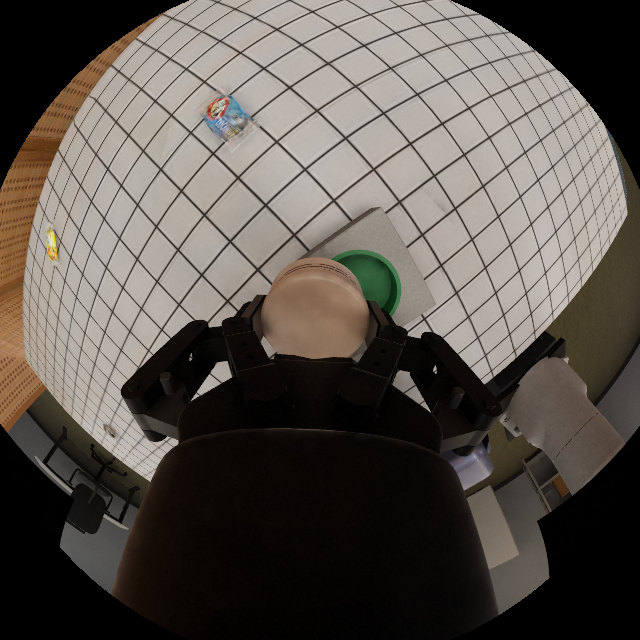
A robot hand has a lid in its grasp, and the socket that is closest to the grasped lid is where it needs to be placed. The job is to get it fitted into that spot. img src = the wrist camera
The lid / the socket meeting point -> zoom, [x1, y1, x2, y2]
[210, 130, 500, 420]
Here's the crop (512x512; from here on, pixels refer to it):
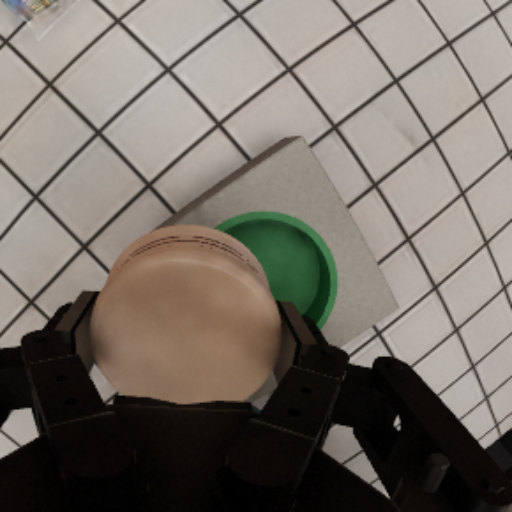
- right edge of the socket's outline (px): [329, 273]
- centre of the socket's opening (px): [262, 290]
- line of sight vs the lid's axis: 27 degrees

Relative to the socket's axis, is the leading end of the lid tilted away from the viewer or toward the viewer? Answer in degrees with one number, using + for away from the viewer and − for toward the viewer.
-6

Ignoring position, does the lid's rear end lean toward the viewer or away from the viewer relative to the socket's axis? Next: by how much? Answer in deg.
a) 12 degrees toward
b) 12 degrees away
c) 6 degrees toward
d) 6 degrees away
d
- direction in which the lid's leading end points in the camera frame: [0.01, -0.52, 0.85]
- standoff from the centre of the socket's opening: 30.2 mm
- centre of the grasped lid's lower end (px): [187, 304]

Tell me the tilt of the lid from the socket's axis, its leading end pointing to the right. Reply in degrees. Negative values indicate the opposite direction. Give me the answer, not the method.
3
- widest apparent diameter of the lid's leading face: 165 px
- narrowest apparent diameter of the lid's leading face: 147 px
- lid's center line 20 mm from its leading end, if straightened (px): [186, 325]
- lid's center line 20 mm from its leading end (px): [185, 330]

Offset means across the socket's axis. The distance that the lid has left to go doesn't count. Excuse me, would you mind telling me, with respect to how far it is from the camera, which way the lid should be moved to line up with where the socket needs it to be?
Farther from the camera

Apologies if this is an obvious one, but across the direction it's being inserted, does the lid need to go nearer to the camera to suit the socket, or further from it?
further
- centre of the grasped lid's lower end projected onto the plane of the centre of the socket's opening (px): [187, 280]
